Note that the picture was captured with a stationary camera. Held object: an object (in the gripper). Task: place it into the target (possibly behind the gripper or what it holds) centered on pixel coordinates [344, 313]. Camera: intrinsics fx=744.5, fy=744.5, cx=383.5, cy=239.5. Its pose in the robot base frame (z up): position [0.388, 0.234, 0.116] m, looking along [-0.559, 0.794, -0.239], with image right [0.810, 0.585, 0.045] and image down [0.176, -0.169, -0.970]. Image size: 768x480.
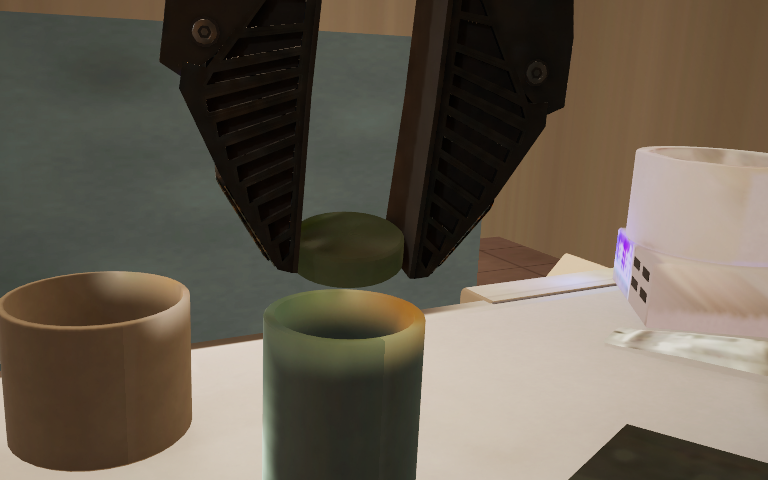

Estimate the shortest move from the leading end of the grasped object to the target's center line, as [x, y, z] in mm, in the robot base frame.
[0.1, -0.1, 0.0]
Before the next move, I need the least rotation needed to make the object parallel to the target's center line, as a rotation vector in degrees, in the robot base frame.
[-10, -7, 0]
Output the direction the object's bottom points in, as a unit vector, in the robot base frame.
[-0.12, 0.17, -0.98]
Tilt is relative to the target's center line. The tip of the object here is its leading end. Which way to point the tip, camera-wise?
Toward the camera.
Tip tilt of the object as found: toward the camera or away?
As found, the tip is tilted 12° away from the camera.
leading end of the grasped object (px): (346, 260)
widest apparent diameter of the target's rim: 140 px
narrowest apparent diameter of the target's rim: 47 px
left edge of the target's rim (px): (274, 311)
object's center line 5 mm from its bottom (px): (347, 241)
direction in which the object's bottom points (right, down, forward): [-0.05, 0.90, 0.44]
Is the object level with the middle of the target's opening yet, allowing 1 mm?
no
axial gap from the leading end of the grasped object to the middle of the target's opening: 12.8 mm
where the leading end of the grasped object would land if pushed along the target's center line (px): (344, 313)
